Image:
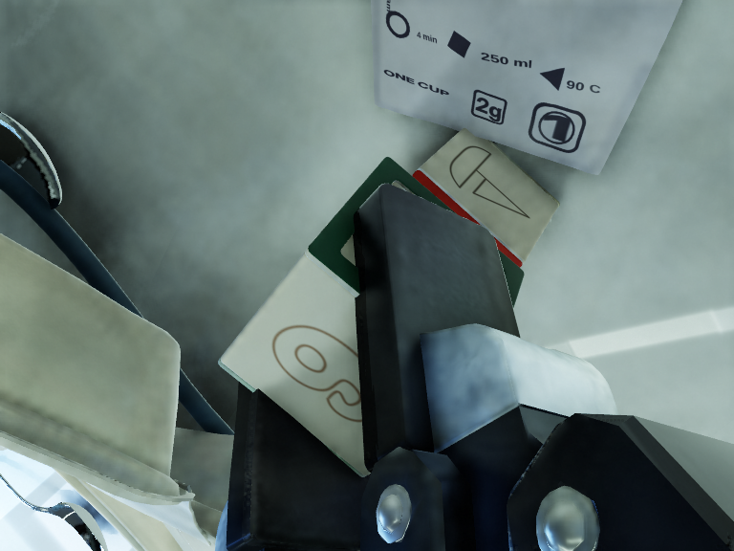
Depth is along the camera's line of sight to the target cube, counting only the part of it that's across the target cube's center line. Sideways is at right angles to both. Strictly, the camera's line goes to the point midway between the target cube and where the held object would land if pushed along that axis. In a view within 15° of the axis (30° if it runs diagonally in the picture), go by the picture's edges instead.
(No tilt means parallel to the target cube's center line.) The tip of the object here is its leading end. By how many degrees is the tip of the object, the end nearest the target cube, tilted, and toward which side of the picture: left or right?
6° to the left

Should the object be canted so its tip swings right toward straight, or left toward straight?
Right

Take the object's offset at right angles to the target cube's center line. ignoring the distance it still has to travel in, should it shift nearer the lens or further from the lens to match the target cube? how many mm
further from the lens, 14.6 mm

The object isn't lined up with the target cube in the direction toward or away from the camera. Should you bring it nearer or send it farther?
Farther
